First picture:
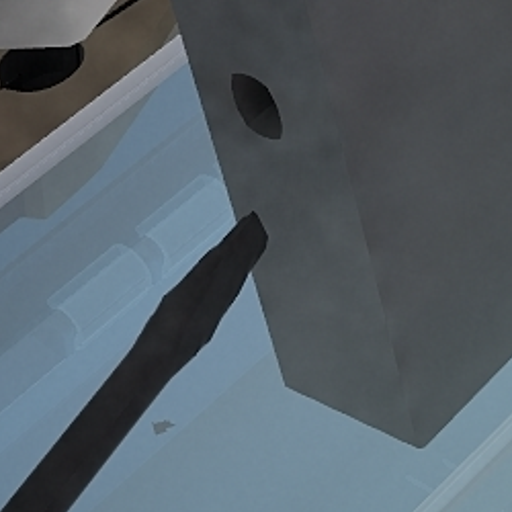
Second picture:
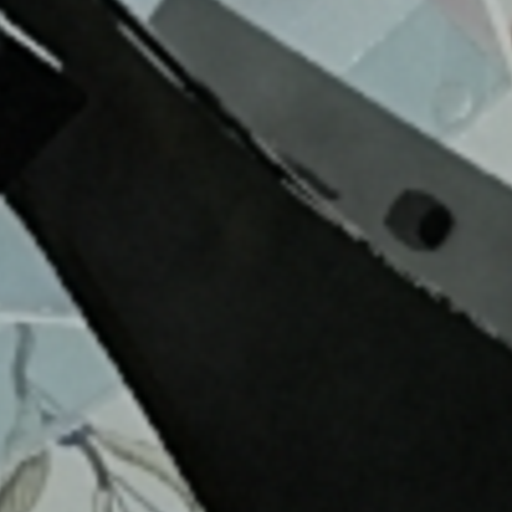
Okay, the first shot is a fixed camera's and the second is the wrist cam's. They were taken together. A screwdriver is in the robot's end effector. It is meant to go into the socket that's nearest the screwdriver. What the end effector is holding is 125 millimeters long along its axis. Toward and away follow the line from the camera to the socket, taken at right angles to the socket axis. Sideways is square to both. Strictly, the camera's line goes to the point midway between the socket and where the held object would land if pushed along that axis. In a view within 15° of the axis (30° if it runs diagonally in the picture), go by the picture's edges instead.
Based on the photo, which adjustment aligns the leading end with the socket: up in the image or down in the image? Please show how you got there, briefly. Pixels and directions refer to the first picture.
Leading end at (260, 225), socket at (256, 106)
Gap along the axis ≈ 4.7 mm
Pushed straight in, it lands at (295, 193)
Its miss has a component of 91.3 px down in the image
Scale that way ≈ 11.5 px/mm
Offset = 91.3 / 11.5 = 7.9 mm
Answer: up
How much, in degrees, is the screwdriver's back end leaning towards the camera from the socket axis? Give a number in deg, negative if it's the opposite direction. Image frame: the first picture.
-5
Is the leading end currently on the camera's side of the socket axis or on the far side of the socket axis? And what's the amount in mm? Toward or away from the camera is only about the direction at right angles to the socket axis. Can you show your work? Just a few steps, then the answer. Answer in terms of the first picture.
Leading end at (260, 225), socket at (256, 106)
Gap along the axis ≈ 4.7 mm
Pushed straight in, it lands at (295, 193)
Its miss has a component of 28.4 px away from the camera
Scale that way ≈ 5.71 px/mm
Offset = 28.4 / 5.71 = 5.0 mm
Answer: far side, 5.0 mm
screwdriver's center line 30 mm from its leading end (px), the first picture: (51, 490)
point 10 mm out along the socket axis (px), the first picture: (178, 173)
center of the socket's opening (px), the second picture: (419, 221)
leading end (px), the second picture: (326, 187)
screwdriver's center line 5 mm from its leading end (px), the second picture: (307, 180)
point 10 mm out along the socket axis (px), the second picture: (404, 215)
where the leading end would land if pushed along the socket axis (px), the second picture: (335, 190)
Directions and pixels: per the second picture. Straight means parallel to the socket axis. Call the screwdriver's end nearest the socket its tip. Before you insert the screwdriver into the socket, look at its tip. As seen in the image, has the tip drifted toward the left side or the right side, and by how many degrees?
The right side, 9 degrees
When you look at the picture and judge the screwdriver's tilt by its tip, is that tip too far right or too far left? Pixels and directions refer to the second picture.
The tip is too far right.
